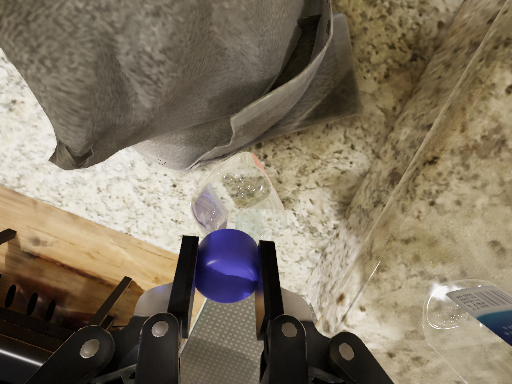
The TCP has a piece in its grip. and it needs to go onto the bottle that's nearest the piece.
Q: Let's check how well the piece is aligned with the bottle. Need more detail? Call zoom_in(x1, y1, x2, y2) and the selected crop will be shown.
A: zoom_in(180, 180, 300, 300)
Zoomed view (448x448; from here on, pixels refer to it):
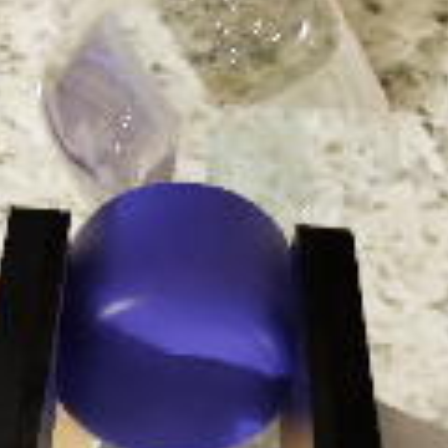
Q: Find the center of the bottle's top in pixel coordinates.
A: [215, 224]
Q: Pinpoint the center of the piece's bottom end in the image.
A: [181, 275]
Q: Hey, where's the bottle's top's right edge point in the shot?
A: [301, 229]
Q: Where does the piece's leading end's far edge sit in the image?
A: [175, 361]
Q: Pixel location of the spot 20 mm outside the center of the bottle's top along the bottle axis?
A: [213, 287]
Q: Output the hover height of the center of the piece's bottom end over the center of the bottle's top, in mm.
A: 12.4
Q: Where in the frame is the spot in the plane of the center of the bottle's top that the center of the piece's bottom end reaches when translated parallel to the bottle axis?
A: [185, 237]
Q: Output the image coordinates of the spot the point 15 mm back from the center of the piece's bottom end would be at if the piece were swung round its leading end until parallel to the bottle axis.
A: [175, 331]
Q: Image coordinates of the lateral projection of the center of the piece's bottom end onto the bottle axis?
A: [214, 261]
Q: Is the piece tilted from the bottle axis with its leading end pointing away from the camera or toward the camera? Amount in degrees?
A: 13.3° toward
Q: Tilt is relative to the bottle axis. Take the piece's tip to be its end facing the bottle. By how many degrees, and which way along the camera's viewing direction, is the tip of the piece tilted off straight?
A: 13.3° toward the camera
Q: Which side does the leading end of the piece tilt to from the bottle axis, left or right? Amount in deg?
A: 1.0° left
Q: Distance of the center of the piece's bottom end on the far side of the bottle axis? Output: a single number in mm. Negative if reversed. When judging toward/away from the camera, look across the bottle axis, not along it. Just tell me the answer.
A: 2.4
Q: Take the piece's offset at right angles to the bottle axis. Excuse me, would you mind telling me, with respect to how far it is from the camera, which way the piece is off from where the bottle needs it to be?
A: Too far from the camera
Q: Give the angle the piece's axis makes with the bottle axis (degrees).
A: 13.3
